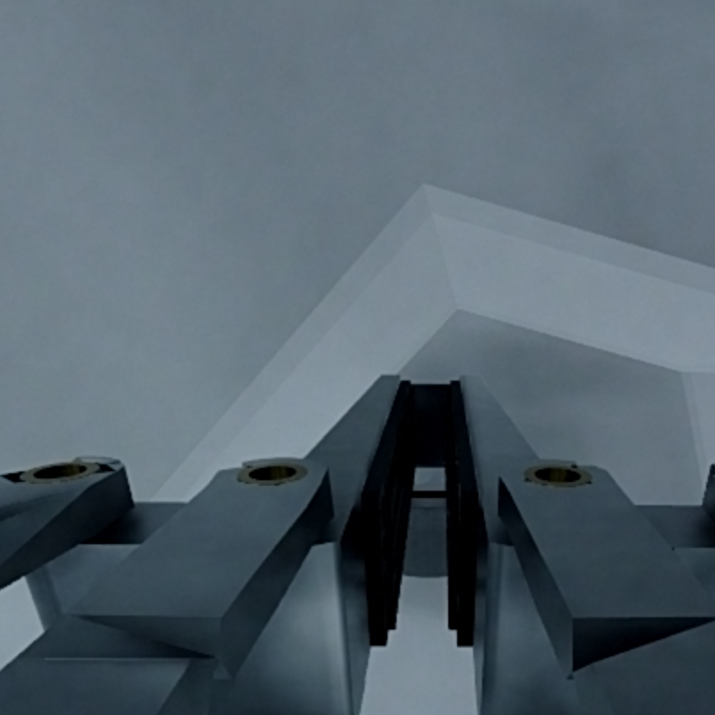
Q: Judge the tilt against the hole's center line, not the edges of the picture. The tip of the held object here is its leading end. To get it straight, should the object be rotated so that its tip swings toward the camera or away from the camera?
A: Away from the camera

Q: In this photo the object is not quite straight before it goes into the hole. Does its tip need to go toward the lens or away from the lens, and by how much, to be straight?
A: Away from the lens, 11°

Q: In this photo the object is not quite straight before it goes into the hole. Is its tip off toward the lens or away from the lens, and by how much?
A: Toward the lens, 11°

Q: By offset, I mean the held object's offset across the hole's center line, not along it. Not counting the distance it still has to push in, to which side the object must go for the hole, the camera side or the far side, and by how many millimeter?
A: To the far side, 3.3 mm.

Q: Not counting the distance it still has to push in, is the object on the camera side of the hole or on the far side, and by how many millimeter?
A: On the camera side, 3.3 mm.
